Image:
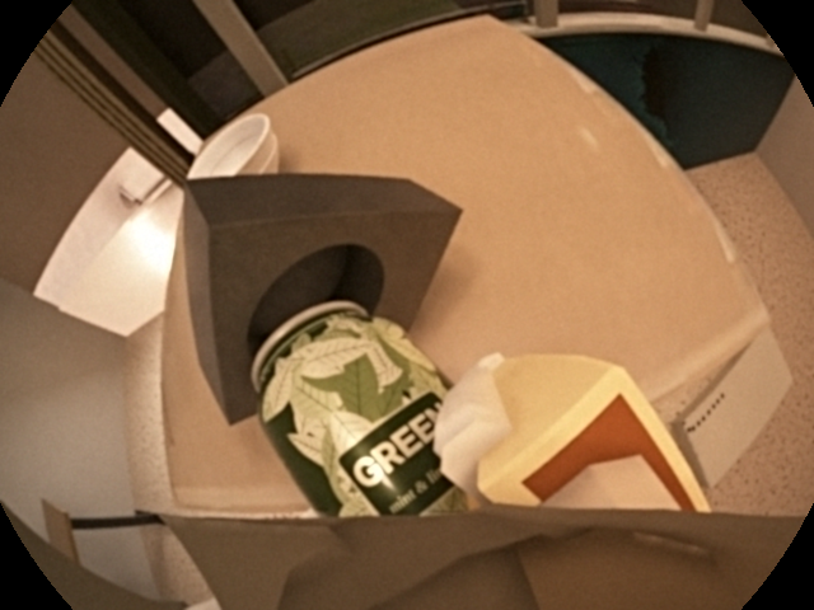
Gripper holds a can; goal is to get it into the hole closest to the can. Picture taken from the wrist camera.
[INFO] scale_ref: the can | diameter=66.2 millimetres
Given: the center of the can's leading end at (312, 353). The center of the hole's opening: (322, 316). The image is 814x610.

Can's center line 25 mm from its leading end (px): (347, 400)
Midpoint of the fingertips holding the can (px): (409, 451)
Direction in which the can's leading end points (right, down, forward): [-0.64, -0.63, 0.44]
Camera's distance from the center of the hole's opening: 13.2 cm
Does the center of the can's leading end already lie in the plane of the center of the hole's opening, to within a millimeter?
No
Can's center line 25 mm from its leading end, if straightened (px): (350, 398)
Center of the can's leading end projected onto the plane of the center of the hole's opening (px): (300, 338)
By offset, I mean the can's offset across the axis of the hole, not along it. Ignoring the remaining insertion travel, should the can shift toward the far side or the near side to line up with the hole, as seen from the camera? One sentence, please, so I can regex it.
It should shift toward the near side.
